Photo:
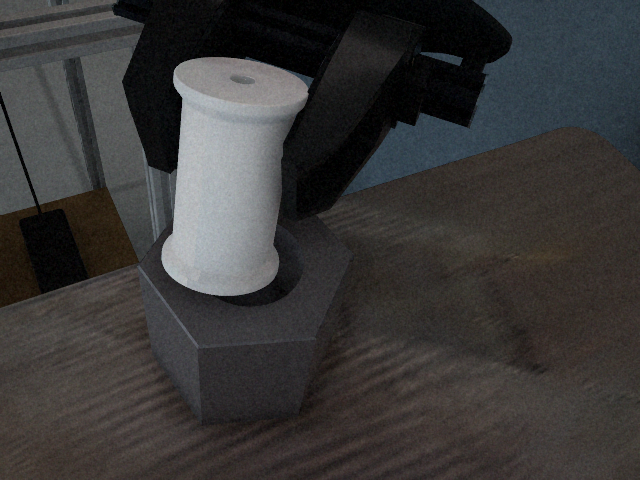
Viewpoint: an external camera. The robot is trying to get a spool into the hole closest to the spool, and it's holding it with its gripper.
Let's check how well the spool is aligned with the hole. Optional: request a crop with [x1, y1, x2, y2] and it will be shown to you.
[0, 80, 390, 470]
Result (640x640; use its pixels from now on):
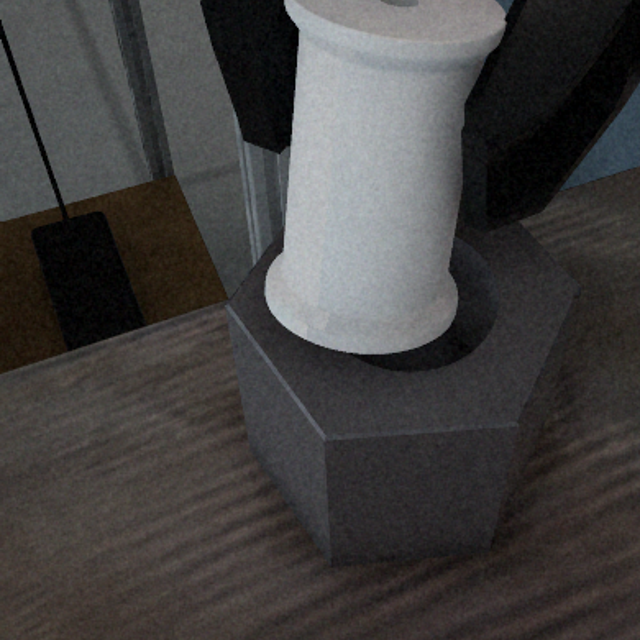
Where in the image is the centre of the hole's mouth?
[409, 294]
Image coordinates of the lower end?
[362, 296]
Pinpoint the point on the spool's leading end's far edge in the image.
[362, 246]
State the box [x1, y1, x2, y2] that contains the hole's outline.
[317, 224, 498, 371]
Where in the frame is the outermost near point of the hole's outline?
[408, 371]
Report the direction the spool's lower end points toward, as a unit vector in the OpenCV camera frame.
[-0.18, 0.84, 0.52]
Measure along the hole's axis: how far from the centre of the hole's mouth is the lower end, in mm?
10 mm
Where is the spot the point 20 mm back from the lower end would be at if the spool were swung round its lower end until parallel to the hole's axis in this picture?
[362, 215]
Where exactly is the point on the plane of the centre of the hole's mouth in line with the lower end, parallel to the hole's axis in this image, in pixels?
[362, 332]
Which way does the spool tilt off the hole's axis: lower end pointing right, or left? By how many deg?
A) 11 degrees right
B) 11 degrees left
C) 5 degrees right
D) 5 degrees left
D
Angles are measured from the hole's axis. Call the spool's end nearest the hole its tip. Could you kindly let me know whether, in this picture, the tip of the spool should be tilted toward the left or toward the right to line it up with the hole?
The tip should be tilted toward the right.
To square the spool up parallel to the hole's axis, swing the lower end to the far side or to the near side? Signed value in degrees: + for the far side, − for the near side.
20
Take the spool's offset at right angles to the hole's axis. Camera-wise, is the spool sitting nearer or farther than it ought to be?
nearer
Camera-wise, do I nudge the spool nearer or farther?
farther
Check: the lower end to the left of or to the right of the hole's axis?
Left
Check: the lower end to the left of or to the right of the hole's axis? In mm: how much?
Left, 8 mm
